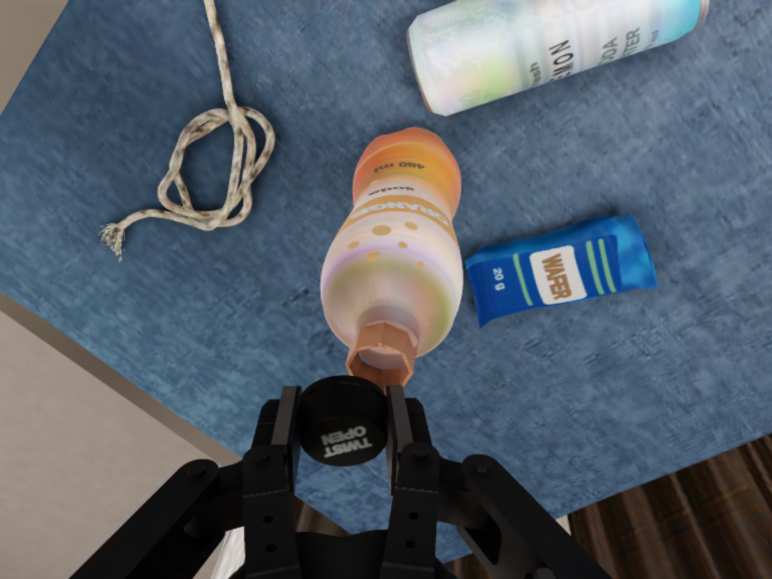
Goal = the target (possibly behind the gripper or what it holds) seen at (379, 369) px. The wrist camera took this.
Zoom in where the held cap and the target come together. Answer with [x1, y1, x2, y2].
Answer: [230, 290, 420, 480]
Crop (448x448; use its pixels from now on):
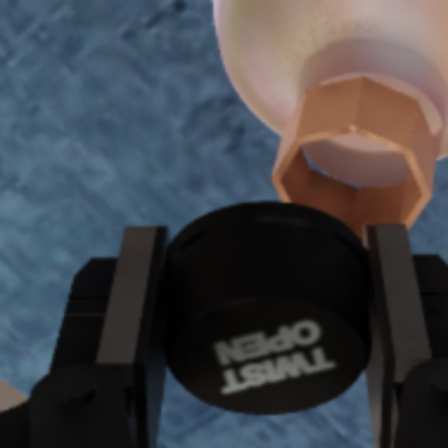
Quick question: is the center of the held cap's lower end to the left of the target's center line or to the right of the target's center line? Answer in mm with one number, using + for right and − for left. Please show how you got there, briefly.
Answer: Leading end at (266, 269), target at (351, 188)
Gap along the axis ≈ 19.1 mm
Pushed straight on, it lands at (285, 190)
Its miss has a component of 63.9 px left
Scale that way ≈ 5.85 px/mm
Offset = 63.9 / 5.85 = 10.9 mm
Final answer: -10.9
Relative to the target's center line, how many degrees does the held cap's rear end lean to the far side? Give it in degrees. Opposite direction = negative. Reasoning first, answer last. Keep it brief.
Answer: Leading end at (266, 269)
10 mm back along its center line: (266, 321)
If it were straight, that would be at (254, 316)
The difference has a component of 3.2 px to the far side
At about 4.44 px/mm, that's 3.2 / 4.44 = 0.7 mm
Its rear end leans asin(0.7 / 10) = 4° that way, so its leading end points to the near side
Final answer: +4
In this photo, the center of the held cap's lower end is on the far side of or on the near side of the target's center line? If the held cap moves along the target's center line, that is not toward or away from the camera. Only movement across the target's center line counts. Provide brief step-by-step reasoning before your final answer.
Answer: Leading end at (266, 269), target at (351, 188)
Gap along the axis ≈ 19.1 mm
Pushed straight on, it lands at (285, 190)
Its miss has a component of 15.0 px to the far side
Scale that way ≈ 4.33 px/mm
Offset = 15.0 / 4.33 = 3.5 mm
Final answer: Far side
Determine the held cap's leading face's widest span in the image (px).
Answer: 206 px
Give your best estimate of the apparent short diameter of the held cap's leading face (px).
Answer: 131 px
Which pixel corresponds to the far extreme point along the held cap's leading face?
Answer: (253, 332)
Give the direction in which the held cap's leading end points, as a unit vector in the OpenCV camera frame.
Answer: [-0.06, -0.63, 0.77]
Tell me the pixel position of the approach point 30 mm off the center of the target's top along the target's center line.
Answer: (327, 320)
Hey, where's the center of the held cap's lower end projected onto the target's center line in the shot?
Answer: (336, 268)
